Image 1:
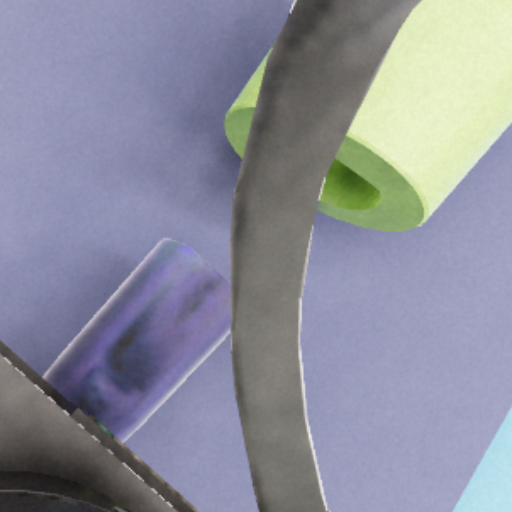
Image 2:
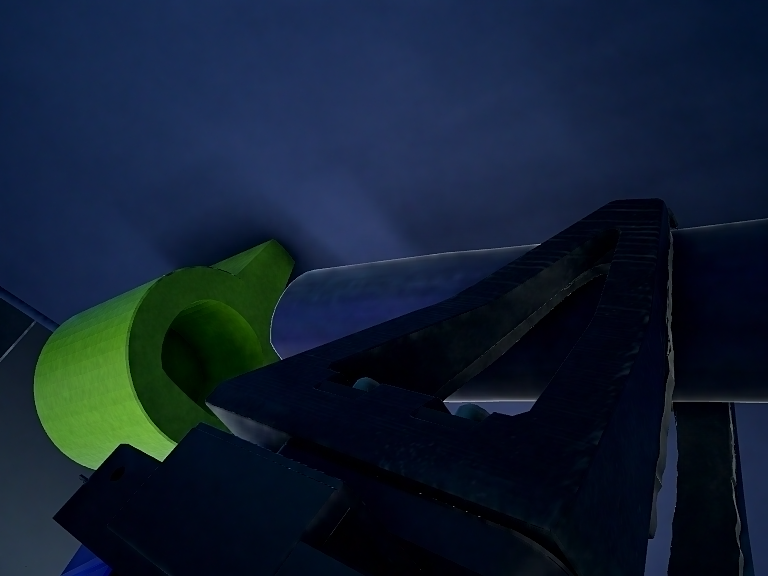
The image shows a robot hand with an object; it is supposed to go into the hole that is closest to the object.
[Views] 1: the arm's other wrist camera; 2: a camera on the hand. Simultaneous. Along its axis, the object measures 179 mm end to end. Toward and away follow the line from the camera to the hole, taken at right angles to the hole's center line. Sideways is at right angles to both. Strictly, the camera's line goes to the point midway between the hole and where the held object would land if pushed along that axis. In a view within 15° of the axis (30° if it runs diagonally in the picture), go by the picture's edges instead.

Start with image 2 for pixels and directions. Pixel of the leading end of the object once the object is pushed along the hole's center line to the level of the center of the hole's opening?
(238, 356)
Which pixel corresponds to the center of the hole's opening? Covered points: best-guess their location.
(215, 358)
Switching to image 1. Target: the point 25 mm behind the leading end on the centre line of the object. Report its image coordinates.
(146, 338)
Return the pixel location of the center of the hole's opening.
(314, 173)
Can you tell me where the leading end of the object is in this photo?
(205, 274)
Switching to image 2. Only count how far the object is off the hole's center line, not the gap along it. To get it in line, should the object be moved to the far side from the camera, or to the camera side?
To the camera side, 8.3 mm.
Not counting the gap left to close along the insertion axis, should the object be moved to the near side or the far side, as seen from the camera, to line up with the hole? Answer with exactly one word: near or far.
near
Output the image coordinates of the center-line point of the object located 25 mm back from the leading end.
(388, 330)
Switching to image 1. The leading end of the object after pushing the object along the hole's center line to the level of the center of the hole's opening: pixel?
(286, 164)
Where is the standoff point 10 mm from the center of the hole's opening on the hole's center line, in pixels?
(287, 208)
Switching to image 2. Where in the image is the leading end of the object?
(316, 334)
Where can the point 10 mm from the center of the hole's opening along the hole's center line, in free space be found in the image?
(235, 352)
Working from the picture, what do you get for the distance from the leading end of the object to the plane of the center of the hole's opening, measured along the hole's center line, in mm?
34.6
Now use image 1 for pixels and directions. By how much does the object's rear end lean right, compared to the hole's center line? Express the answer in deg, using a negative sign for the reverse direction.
-6
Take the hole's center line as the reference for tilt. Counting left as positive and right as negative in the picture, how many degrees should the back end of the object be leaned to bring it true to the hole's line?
-6°
